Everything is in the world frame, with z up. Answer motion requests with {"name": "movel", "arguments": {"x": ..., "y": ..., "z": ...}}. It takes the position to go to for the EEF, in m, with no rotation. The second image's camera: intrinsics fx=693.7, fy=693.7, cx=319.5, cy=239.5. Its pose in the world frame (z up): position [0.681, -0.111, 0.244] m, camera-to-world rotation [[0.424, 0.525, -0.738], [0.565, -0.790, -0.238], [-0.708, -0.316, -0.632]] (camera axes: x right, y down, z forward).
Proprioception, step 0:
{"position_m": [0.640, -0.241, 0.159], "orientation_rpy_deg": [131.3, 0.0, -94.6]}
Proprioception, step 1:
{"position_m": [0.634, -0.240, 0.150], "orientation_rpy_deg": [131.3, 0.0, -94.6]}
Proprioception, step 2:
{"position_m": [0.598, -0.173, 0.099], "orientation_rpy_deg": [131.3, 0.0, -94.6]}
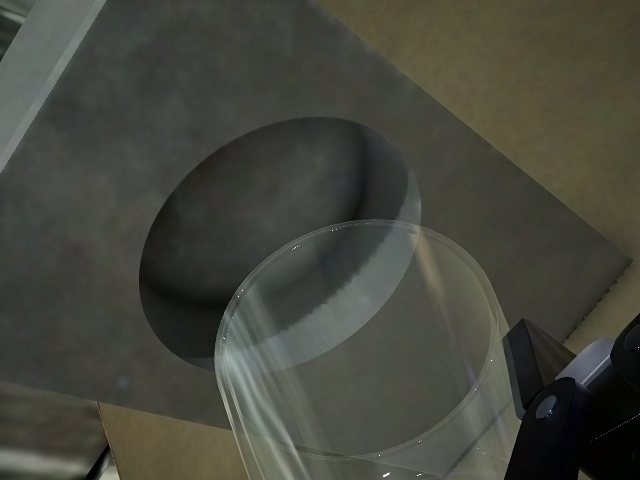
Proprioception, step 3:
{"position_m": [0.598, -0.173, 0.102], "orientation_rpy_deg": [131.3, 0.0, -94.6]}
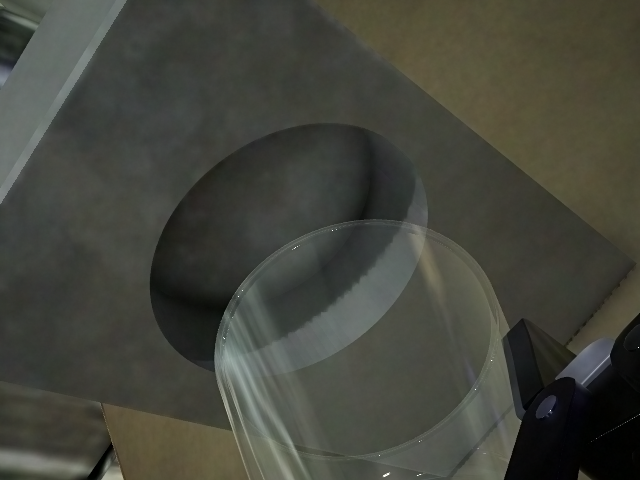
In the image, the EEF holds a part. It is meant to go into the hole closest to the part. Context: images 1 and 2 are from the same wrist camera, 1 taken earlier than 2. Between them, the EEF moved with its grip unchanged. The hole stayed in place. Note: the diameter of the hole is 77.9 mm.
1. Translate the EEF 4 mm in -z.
{"name": "movel", "arguments": {"x": 0.598, "y": -0.173, "z": 0.098}}
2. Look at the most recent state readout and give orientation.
[131.3, 0.0, -94.6]
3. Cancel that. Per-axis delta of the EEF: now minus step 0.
[-0.042, 0.068, -0.057]
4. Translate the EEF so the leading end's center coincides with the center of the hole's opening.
{"name": "movel", "arguments": {"x": 0.581, "y": -0.163, "z": 0.122}}
